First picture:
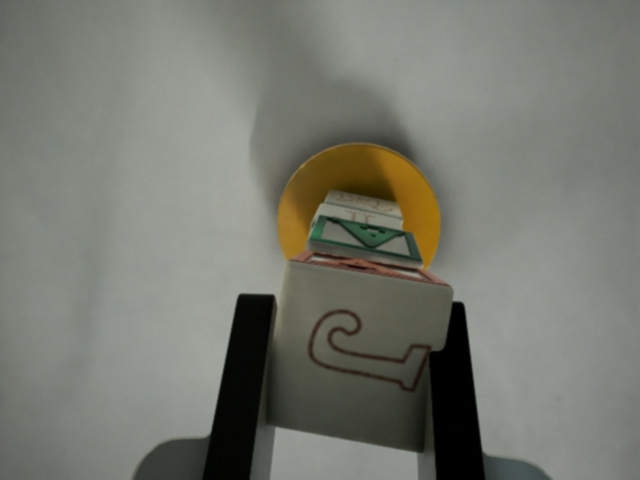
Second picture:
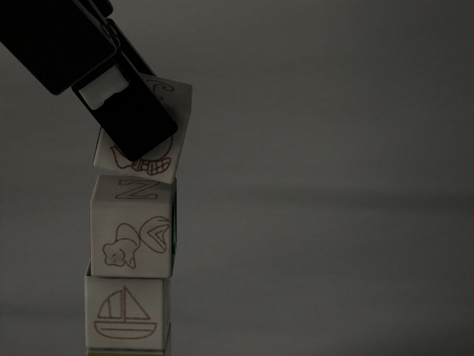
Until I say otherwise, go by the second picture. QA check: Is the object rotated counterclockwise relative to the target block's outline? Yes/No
Yes
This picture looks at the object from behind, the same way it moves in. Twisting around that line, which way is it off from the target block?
Counterclockwise.
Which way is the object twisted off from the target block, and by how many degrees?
Counterclockwise, 2°
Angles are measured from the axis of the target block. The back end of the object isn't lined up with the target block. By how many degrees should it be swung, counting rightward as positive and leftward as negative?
-13°
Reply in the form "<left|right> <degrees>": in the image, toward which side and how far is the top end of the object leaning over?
right 13
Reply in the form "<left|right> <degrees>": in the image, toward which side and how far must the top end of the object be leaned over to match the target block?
left 13
